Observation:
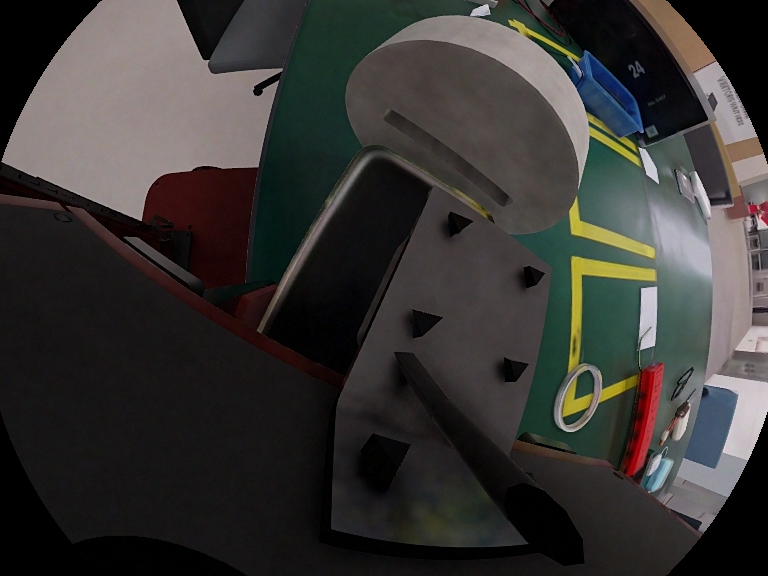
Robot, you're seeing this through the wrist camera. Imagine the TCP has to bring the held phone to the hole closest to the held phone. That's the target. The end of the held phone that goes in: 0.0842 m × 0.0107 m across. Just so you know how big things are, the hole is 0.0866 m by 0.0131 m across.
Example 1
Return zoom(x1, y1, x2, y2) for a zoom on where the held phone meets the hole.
zoom(270, 50, 630, 410)
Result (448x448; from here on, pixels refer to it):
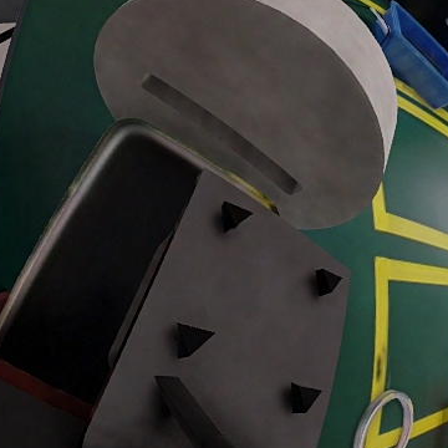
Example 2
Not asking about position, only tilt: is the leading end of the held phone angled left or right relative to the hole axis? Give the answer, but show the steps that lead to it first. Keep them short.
Leading end at (206, 161)
50 mm back along its center line: (155, 262)
If it were straight, that would be at (144, 256)
The difference has a component of 12.0 px right
At about 2.61 px/mm, that's 12.0 / 2.61 = 4.6 mm
Its back end leans asin(4.6 / 50) = 5° that way, so its leading end points left
Final answer: left
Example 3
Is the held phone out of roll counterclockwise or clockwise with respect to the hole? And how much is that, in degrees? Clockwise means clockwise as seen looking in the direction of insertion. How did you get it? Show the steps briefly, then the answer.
Across its leading end, its midline runs from (132, 119) to (272, 206)
Matched to the hole, that would run from (132, 119) to (272, 206)
So it's rolled about 0°
Final answer: 0°
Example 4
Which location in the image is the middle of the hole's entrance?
(224, 133)
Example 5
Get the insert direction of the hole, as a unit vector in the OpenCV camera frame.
[0.53, -0.84, 0.12]
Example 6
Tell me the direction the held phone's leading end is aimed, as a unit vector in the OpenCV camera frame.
[0.45, -0.89, 0.13]
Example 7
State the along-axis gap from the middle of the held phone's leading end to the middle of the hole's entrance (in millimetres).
16.7
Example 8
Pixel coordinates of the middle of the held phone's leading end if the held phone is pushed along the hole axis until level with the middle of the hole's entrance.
(223, 136)
